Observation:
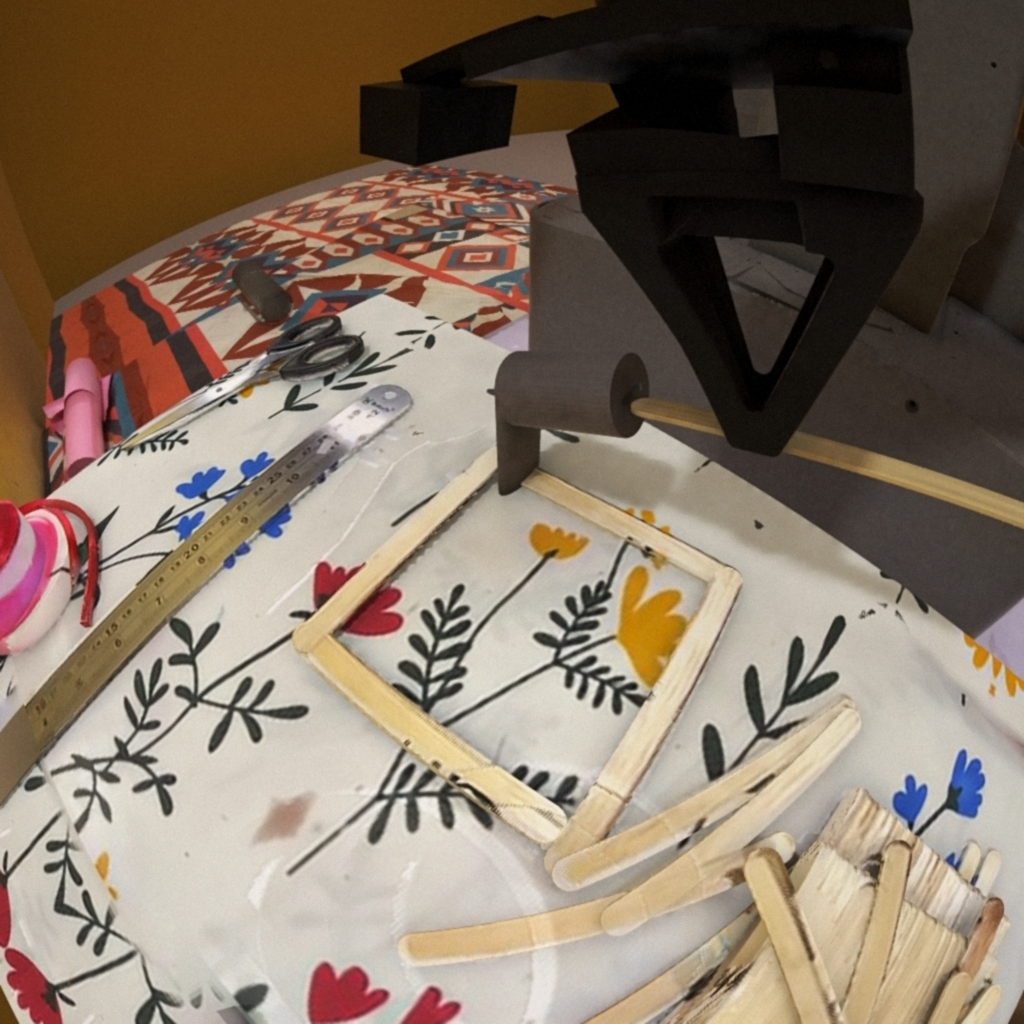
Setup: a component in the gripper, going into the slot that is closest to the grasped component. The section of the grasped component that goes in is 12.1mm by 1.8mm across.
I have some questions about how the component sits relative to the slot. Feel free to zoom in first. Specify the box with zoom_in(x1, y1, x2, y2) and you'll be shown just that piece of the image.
zoom_in(550, 320, 700, 470)
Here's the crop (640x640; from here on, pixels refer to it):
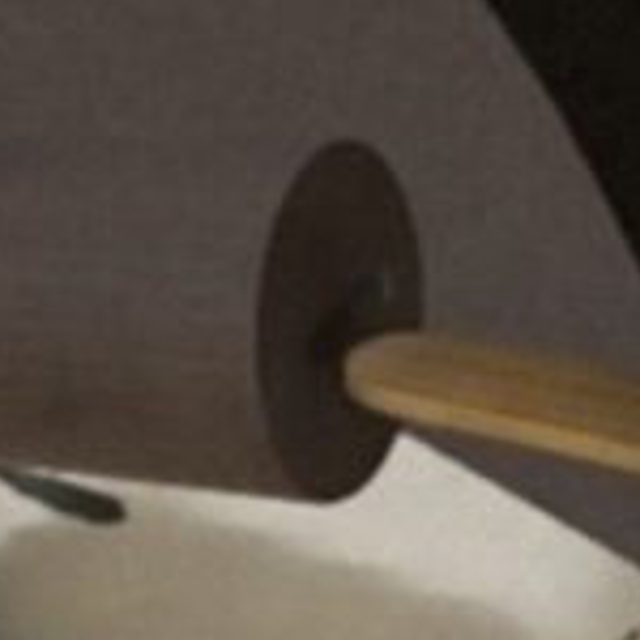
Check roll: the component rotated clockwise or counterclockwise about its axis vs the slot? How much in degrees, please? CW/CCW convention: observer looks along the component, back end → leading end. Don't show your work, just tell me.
8° clockwise
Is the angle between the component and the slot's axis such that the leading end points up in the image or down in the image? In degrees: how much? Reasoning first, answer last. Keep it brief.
Leading end at (353, 359)
10 mm back along its center line: (480, 385)
If it were straight, that would be at (479, 371)
The difference has a component of 14.1 px down in the image
At about 14.15 px/mm, that's 14.1 / 14.15 = 1.0 mm
Its back end leans asin(1.0 / 10) = 6° that way, so its leading end points up in the image
Final answer: 6° up
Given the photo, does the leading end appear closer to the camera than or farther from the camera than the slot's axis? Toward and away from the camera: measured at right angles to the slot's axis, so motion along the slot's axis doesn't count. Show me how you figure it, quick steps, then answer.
Leading end at (353, 359), slot at (345, 322)
Gap along the axis ≈ 1.5 mm
Pushed straight in, it lands at (334, 357)
Its miss has a component of 8.2 px closer to the camera
Scale that way ≈ 6.23 px/mm
Offset = 8.2 / 6.23 = 1.3 mm
Final answer: closer
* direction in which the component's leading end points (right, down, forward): [-0.79, -0.28, 0.55]
